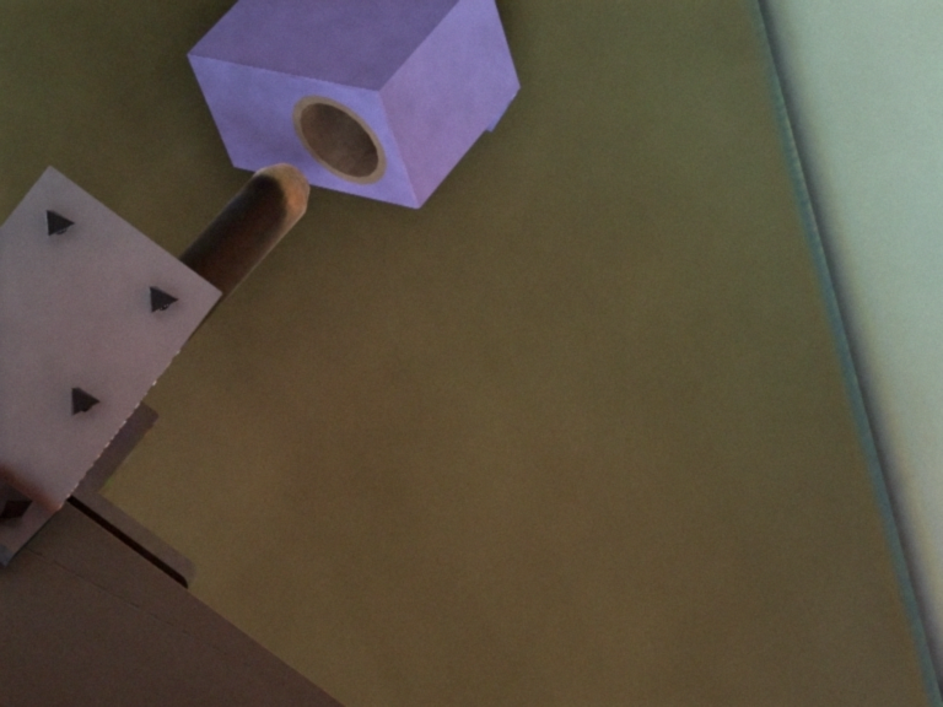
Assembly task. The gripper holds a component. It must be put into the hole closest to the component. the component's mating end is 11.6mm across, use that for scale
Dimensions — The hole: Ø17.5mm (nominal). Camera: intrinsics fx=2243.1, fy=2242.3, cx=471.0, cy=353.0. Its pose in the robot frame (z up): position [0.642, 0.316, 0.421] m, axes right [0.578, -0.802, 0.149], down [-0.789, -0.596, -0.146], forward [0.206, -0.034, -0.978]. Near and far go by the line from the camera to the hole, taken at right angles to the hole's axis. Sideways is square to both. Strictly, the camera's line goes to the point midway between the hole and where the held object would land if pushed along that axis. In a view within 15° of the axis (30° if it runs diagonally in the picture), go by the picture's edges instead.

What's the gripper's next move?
Move the component 5.3 mm to the near side. Then push it straight in.
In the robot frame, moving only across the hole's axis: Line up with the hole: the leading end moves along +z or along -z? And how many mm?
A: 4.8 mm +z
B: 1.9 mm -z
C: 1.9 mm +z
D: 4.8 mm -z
A
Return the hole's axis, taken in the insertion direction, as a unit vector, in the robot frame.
[0.94, -0.03, -0.33]
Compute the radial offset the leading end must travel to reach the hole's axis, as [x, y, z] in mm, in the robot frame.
[1.6, -2.2, 4.8]
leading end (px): (292, 179)
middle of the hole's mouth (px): (339, 140)
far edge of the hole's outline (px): (321, 159)
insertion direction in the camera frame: [0.52, -0.67, 0.52]
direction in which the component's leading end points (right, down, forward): [0.53, -0.66, 0.53]
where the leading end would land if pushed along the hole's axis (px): (322, 146)
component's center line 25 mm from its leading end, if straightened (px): (214, 267)
